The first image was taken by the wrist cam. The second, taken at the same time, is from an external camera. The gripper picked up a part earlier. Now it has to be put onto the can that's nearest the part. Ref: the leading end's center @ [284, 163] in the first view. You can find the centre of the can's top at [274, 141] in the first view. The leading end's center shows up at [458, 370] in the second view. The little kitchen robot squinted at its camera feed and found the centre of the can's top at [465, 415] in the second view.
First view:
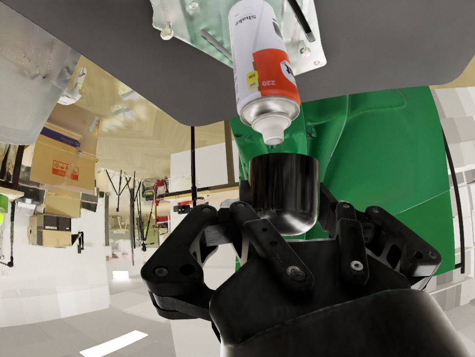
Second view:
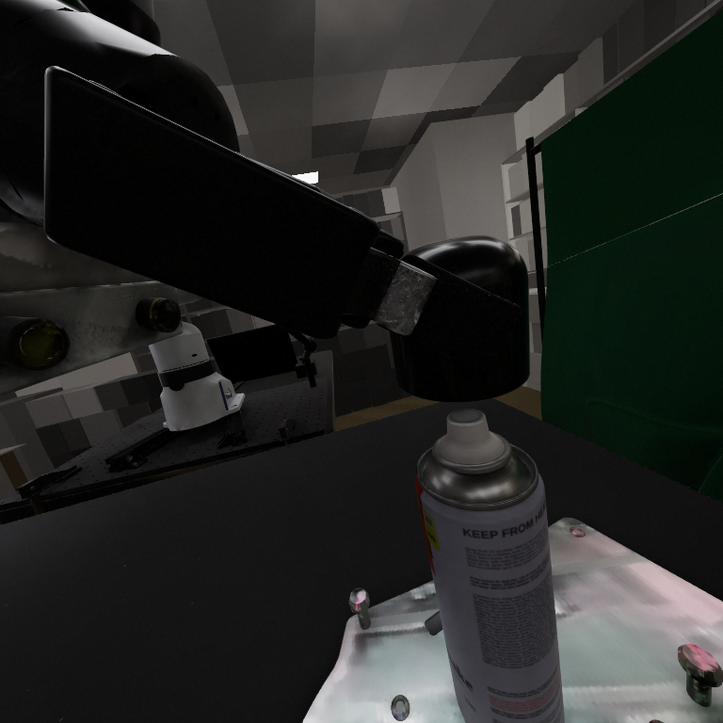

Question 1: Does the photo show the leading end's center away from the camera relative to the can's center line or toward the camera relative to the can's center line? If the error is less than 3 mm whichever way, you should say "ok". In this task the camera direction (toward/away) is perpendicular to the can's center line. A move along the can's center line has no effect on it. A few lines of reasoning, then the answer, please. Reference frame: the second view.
The second view: leading end at [458, 370], can at [465, 415]
The first view: leading end at [284, 163], can at [274, 141]
Let g be the gap along the axis, d the offset away from the second view's camera, and s the offset to the right in the second view
s ≈ -0.3 mm
In the second view it looks 18.9 mm out along the axis: 0.91 g + 0.42 d = 18.9
In the first view it looks 5.5 mm across the axis (right is positive): 0.95 d - 0.32 s = 5.5
Solving: g = 18.1 mm, d = 5.7 mm
Answer: away
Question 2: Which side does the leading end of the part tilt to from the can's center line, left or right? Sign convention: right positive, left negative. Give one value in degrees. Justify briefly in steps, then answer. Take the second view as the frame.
Leading end at [458, 370]
50 mm back along its center line: [447, 248]
If it were straight, that would be at [440, 250]
The difference has a component of 7.0 px right
At about 2.78 px/mm, that's 7.0 / 2.78 = 2.5 mm
Its tail end leans asin(2.5 / 50) = 3° that way, so its leading end points left
Answer: -3
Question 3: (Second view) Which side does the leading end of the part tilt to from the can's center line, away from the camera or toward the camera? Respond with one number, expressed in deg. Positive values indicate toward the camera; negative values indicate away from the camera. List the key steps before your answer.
If it were straight, the part would be seen about 73° from end-on
It's seen about 65° from end-on
Its tail end leans 73 - 65 = 8° toward the camera, so its leading end points away from the camera
Answer: -8
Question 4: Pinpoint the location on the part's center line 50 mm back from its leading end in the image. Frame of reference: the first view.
[282, 231]
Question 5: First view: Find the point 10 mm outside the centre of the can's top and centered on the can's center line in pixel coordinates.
[275, 153]
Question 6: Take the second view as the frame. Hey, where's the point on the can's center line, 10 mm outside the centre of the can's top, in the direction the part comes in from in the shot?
[462, 393]
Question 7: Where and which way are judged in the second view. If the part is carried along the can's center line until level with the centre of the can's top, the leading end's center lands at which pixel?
[463, 409]
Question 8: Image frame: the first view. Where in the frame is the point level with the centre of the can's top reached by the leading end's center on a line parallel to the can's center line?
[281, 141]
